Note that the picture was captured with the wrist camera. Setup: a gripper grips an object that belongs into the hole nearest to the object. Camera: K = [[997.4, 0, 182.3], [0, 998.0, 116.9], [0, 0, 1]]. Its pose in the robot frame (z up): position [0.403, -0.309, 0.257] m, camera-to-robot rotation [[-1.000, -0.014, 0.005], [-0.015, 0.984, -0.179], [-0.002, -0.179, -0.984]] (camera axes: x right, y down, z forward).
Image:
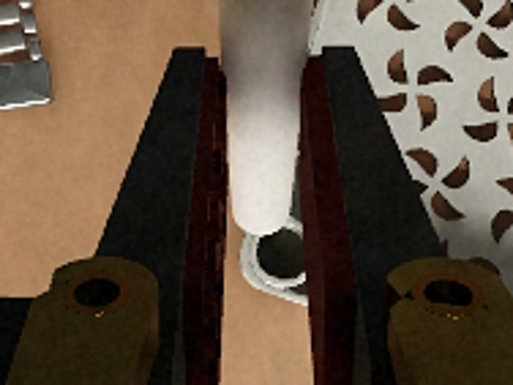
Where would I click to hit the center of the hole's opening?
[283, 251]

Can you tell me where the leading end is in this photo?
[260, 207]

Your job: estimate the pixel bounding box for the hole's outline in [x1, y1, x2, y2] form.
[256, 224, 310, 278]

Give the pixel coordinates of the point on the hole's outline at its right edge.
[311, 251]

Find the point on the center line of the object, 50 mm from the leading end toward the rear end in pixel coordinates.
[262, 116]

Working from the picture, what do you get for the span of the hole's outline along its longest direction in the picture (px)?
55 px

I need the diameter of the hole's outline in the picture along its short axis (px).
53 px

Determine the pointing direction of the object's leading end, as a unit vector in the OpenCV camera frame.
[0.07, 0.38, 0.92]

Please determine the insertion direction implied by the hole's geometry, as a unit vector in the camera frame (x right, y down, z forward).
[0.00, 0.18, 0.98]

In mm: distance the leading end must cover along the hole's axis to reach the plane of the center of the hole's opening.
Unclear when looking along the axis: about 17 to 41 mm. A side view would settle it.

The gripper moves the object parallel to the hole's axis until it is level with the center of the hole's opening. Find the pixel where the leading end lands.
[254, 215]

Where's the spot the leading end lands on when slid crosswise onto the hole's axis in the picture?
[293, 246]

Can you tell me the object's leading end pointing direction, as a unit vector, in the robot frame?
[-0.07, 0.21, -0.98]

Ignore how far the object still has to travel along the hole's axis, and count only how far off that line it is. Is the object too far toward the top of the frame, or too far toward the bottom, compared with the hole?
Too far toward the top

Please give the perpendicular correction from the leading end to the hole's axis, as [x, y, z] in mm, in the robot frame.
[-6.8, 8.0, 0.0]

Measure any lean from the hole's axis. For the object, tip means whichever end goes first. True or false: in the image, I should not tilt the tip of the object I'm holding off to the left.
False

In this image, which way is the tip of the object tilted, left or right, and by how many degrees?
Right, 3.7 degrees

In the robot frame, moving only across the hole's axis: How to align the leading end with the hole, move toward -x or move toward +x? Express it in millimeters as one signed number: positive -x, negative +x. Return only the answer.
6.8

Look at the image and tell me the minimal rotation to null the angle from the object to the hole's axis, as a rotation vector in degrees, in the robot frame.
[-12, -4, 0]

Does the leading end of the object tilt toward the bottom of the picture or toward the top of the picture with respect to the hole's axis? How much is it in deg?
down, 11.9°
